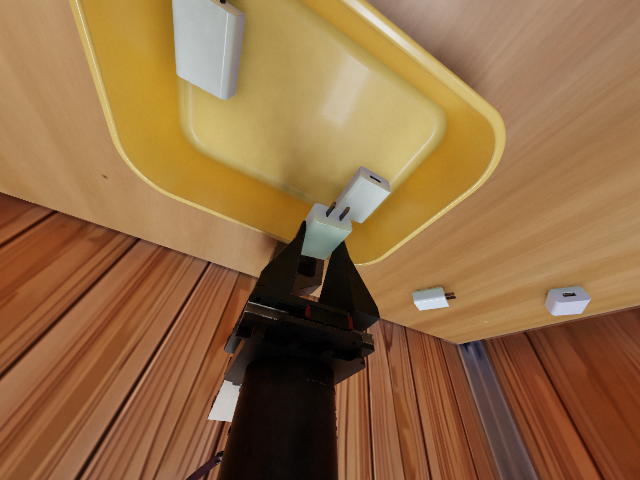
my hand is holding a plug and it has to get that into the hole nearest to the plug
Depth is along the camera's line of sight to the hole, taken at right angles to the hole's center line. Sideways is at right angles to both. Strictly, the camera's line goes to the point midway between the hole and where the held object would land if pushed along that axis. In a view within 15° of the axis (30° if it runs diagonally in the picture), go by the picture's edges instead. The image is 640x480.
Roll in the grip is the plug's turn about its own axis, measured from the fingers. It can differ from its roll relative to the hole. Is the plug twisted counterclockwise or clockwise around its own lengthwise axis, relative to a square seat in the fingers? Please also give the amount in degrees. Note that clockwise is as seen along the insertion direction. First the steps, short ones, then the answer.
Across its leading end, its midline runs from (293, 243) to (326, 251)
Square in the fingers, that would run from (294, 241) to (326, 253)
So it's rolled about 8° counterclockwise
Answer: Counterclockwise, 8 degrees

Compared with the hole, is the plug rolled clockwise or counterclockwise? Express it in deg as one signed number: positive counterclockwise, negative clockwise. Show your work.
Across its leading end, its midline runs from (293, 243) to (326, 251)
Matched to the hole, that would run from (294, 240) to (326, 253)
So it's rolled about 10° counterclockwise
Answer: 10

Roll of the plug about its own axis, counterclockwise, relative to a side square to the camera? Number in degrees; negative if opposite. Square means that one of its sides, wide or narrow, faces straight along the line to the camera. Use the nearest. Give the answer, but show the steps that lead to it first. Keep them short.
Across its leading end, its midline runs from (293, 243) to (326, 251)
Square to the camera, that would run from (296, 236) to (324, 258)
So it's rolled about 30° counterclockwise
Answer: 30
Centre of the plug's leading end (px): (310, 247)
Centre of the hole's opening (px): (299, 262)
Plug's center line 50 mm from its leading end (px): (334, 215)
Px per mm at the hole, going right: 0.9
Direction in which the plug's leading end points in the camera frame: [-0.44, 0.56, 0.70]
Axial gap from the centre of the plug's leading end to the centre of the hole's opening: 37.2 mm
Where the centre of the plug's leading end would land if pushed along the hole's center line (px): (297, 264)
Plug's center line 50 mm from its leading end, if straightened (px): (334, 215)
